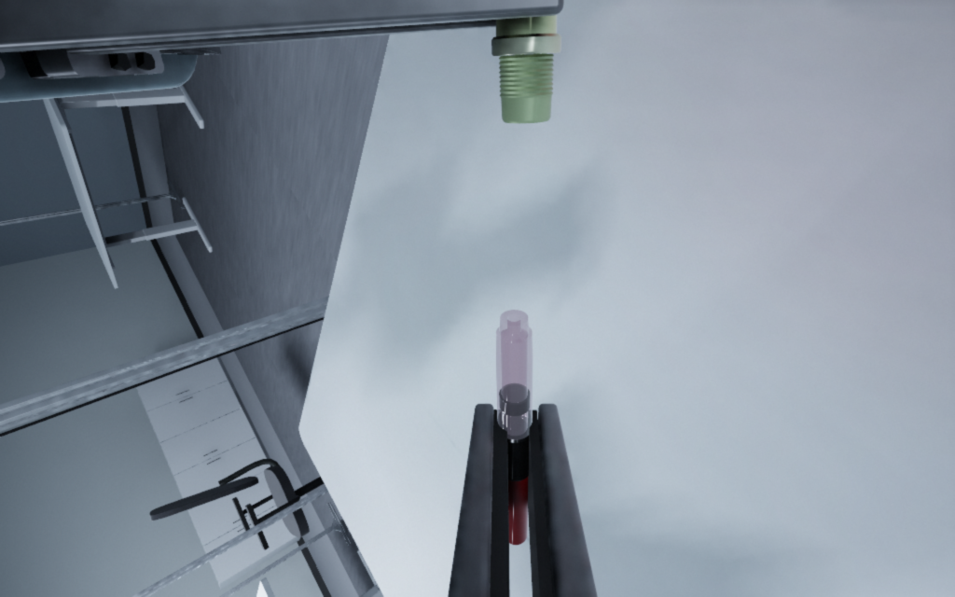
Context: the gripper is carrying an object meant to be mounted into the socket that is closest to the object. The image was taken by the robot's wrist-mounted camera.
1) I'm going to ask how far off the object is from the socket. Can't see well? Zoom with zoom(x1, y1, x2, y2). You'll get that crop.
zoom(190, 70, 700, 580)
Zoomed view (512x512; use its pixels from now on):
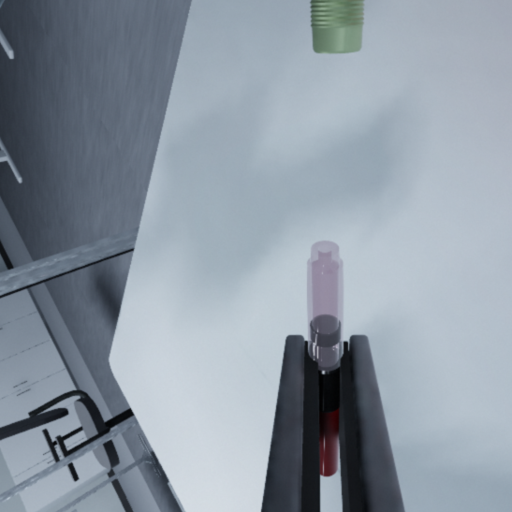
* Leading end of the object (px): (325, 248)
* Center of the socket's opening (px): (337, 51)
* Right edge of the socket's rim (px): (358, 50)
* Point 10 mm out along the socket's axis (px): (337, 109)
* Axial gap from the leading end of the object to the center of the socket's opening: 34.9 mm
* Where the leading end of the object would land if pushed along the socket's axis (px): (322, 56)
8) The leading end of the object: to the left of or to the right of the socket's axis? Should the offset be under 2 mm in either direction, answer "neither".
Left
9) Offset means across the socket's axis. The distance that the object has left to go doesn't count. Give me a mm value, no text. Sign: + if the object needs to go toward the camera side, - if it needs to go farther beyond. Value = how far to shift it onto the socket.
-6.8
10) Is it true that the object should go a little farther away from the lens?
Yes
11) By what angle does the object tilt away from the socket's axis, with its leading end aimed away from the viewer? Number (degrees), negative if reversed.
-6
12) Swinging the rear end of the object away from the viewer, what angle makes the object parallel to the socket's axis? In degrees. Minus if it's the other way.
-6
